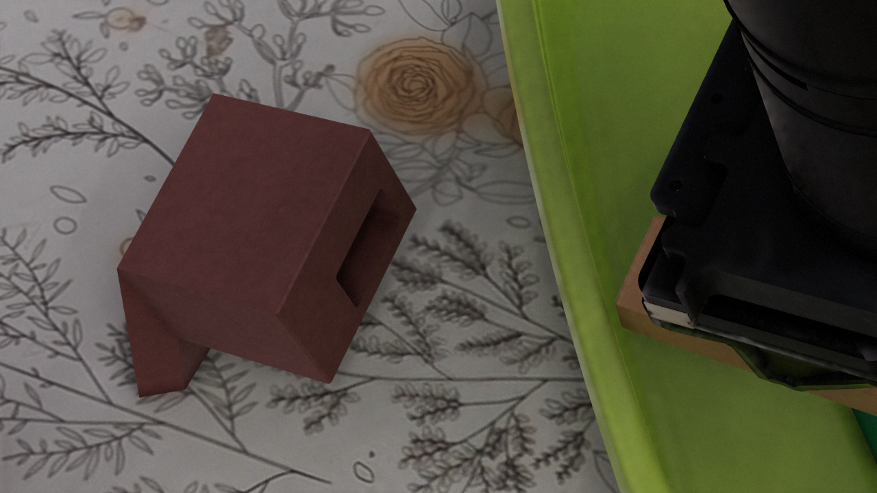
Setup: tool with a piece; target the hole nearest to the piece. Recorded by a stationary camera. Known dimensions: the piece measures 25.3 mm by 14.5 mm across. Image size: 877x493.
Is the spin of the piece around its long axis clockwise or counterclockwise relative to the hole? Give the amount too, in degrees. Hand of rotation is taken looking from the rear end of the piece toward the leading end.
1 degree counterclockwise
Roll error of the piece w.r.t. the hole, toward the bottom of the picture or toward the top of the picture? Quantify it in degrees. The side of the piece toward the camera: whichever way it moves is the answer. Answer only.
1 degree down
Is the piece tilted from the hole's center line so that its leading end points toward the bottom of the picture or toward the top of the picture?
up
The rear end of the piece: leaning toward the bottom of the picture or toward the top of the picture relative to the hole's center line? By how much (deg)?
4 degrees down
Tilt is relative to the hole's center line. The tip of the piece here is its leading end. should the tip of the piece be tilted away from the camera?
yes
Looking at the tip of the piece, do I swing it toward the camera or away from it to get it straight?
Away
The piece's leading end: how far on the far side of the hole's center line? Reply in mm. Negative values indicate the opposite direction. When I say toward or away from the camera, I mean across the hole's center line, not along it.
2.4
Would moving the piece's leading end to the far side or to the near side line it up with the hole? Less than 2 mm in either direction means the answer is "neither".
near side
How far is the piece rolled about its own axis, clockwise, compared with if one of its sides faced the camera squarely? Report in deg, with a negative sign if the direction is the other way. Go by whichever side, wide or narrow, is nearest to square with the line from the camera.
22
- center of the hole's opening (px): (368, 248)
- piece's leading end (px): (637, 270)
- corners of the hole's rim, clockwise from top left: (380, 186), (400, 219), (356, 309), (335, 277)
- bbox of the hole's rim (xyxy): [335, 186, 400, 309]
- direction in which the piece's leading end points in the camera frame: [-0.88, -0.31, 0.36]
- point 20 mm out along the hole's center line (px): (436, 266)
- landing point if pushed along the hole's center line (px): (384, 206)
